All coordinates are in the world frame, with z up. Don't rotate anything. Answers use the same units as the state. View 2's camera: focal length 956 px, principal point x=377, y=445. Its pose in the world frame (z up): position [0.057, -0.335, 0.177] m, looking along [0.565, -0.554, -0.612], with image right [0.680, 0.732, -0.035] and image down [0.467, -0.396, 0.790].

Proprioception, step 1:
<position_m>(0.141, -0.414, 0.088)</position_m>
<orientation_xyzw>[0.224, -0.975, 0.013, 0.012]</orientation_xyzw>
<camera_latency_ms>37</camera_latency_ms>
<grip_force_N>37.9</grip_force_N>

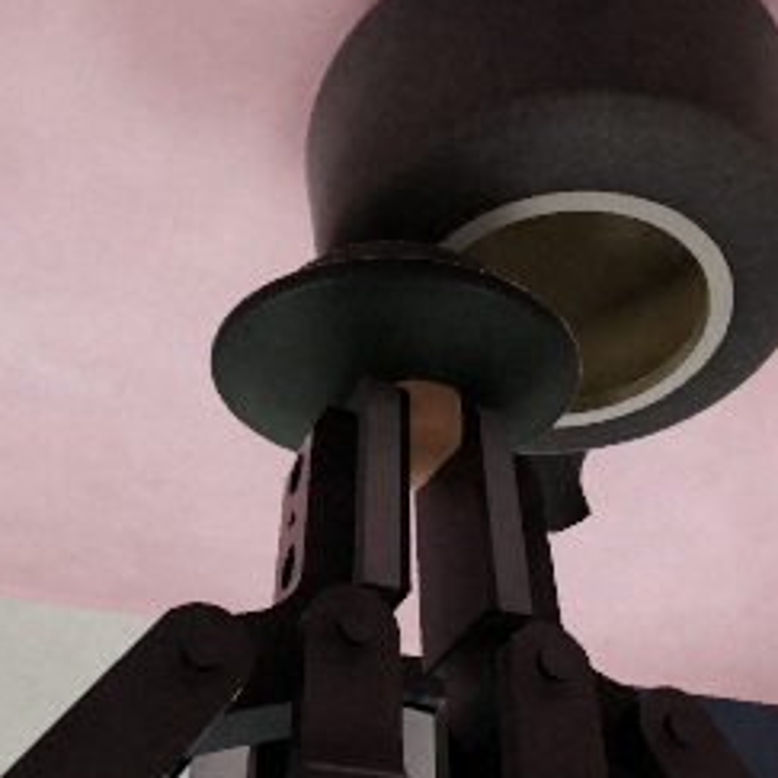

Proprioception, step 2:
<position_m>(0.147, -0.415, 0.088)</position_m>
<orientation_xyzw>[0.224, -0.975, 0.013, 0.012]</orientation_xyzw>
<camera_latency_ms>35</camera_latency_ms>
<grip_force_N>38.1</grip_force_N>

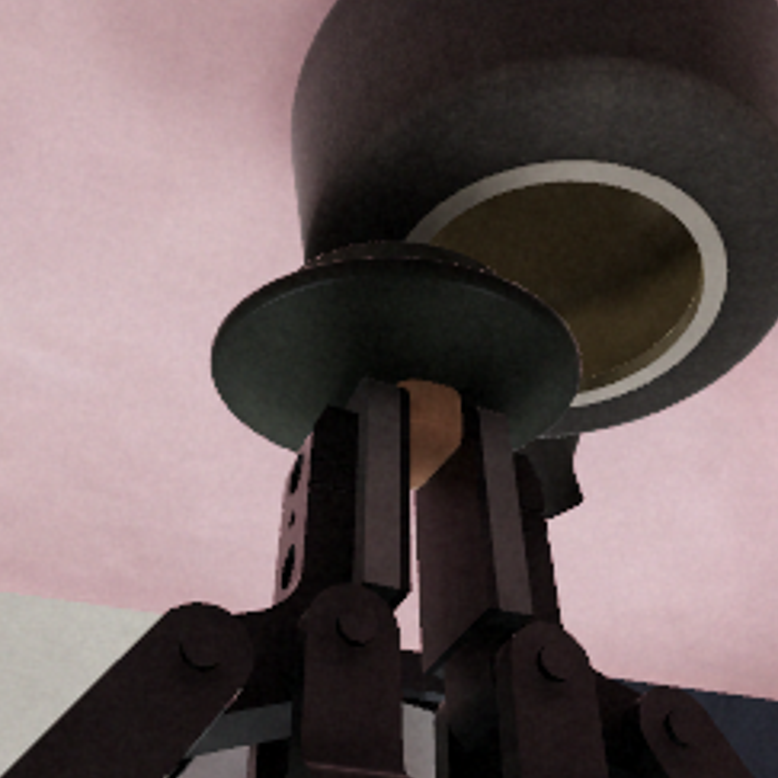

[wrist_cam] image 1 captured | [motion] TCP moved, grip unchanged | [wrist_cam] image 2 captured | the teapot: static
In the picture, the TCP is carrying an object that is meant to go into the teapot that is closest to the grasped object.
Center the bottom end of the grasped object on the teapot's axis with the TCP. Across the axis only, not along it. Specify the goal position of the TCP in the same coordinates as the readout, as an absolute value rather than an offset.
(0.165, -0.395, 0.088)
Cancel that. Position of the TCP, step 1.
(0.141, -0.414, 0.088)
